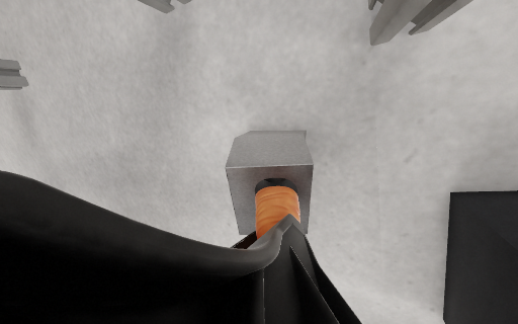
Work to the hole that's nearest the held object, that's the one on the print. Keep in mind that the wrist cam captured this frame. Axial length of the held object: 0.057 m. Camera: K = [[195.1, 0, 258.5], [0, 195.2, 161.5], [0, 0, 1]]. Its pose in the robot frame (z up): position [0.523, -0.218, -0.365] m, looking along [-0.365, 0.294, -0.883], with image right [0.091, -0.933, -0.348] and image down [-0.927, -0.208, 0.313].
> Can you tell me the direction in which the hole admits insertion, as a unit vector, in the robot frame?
[0.21, 0.32, -0.92]
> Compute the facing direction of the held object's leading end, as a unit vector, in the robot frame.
[0.23, 0.35, -0.91]
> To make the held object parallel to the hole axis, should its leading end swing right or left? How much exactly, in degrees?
right, 1 deg
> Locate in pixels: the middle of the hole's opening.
[275, 194]
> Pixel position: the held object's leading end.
[276, 200]
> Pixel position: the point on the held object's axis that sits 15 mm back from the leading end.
[277, 216]
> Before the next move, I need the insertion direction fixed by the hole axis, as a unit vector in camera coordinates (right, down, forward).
[0.04, -0.55, 0.84]
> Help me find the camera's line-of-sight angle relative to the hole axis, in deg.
43 deg
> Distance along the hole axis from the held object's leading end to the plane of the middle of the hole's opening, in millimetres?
6 mm
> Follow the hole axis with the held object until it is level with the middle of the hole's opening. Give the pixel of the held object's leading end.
[275, 194]
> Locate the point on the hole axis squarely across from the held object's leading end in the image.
[275, 200]
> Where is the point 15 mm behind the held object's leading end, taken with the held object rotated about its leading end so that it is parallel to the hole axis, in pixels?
[276, 216]
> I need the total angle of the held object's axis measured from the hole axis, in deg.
2 deg
